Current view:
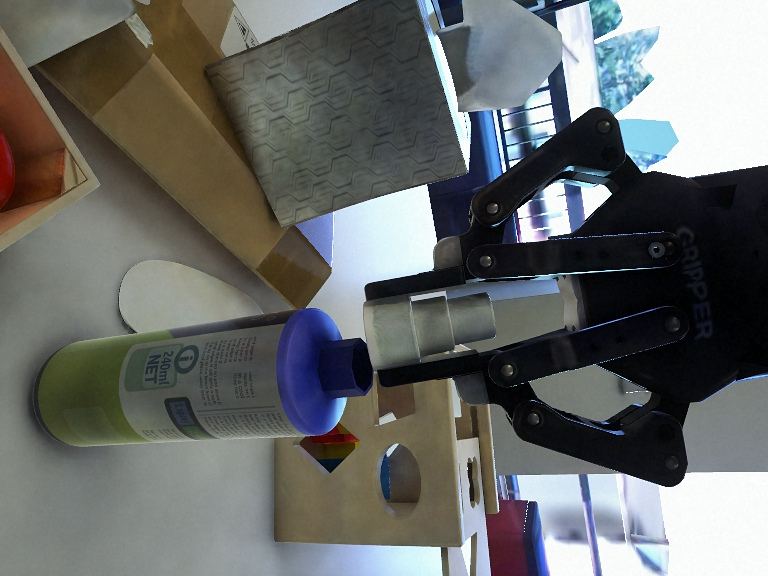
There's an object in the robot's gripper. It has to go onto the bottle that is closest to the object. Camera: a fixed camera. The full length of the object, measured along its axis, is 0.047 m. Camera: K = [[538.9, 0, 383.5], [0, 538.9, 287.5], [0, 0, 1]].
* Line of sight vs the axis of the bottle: 66°
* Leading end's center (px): [369, 337]
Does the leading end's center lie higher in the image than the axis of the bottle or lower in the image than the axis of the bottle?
Higher
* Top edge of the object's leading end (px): [364, 301]
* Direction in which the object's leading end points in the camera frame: [-0.98, 0.17, 0.08]
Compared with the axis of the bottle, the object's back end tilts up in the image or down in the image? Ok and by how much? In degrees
Up, 3°
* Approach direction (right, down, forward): [-0.93, 0.14, 0.35]
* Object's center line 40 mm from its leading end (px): [473, 319]
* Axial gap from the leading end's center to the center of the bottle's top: 5.2 mm
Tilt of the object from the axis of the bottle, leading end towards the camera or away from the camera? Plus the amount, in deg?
Towards, 16°
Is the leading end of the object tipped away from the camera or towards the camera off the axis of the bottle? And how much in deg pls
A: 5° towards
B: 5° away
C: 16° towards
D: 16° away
C
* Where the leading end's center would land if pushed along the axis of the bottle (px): [357, 338]
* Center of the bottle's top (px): [362, 366]
